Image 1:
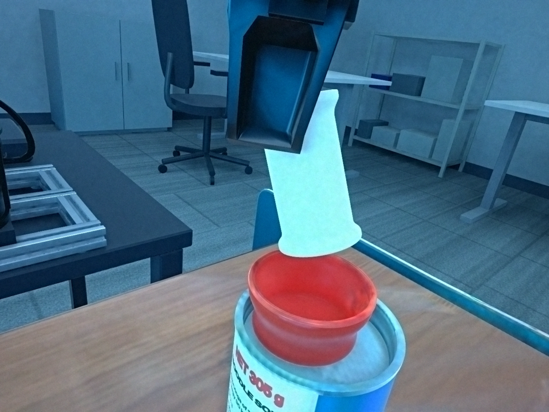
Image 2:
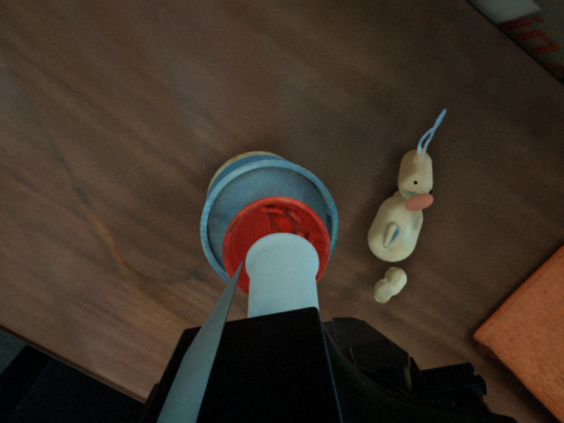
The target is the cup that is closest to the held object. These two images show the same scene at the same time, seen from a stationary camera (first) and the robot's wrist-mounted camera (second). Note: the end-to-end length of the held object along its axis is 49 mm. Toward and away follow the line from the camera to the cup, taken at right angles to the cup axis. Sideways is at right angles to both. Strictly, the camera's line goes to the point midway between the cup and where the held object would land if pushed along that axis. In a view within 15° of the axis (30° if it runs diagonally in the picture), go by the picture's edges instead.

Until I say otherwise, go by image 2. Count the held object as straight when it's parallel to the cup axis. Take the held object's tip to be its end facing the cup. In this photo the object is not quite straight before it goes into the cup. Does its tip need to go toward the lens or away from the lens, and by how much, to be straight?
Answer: Away from the lens, 17°
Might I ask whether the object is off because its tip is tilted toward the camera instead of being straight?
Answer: Yes
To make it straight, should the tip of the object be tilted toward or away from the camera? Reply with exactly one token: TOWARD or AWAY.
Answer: AWAY
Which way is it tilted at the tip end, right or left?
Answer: right
